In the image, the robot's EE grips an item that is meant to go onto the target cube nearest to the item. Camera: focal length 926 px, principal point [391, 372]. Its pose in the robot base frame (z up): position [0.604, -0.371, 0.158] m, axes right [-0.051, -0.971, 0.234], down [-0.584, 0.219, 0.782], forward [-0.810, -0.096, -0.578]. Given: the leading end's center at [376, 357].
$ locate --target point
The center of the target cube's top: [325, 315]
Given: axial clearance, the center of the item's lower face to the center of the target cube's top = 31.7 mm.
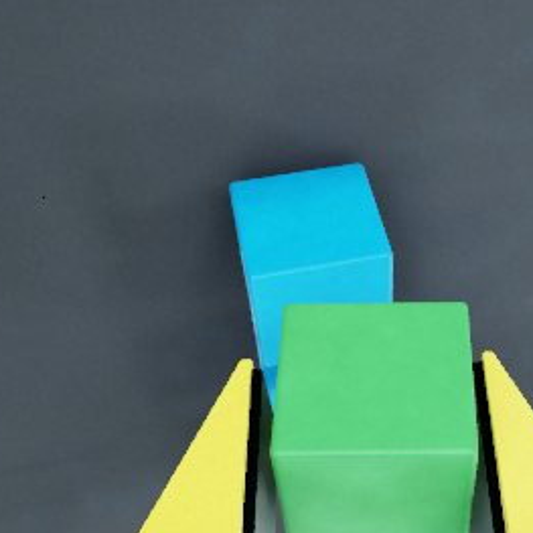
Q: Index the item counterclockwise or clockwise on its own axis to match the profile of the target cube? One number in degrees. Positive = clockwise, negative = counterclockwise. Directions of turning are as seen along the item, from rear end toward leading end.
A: 1

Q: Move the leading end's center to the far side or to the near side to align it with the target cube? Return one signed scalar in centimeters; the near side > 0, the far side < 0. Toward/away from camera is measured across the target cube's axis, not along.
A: -2.32

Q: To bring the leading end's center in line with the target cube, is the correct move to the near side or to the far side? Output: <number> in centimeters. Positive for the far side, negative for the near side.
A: 2.32

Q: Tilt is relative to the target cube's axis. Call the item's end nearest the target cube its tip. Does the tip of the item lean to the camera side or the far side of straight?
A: It leans to the far side, by 3°.

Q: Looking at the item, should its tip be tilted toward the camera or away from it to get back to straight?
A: toward

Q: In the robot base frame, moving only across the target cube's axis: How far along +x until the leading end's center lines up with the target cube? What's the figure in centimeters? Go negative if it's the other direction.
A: -2.37

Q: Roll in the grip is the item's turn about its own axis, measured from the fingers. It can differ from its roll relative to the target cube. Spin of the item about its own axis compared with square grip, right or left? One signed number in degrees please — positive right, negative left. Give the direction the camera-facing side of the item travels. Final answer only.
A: 0

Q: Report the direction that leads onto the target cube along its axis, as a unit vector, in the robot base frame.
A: [0.00, 0.00, -1.00]

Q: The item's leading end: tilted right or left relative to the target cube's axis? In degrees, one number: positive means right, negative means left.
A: 13

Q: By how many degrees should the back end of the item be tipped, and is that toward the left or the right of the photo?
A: 13°, toward the right.

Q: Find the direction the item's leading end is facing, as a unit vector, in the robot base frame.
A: [-0.04, -0.23, -0.97]
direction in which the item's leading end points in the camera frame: [-0.01, -0.79, 0.61]
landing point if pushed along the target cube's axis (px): [340, 231]
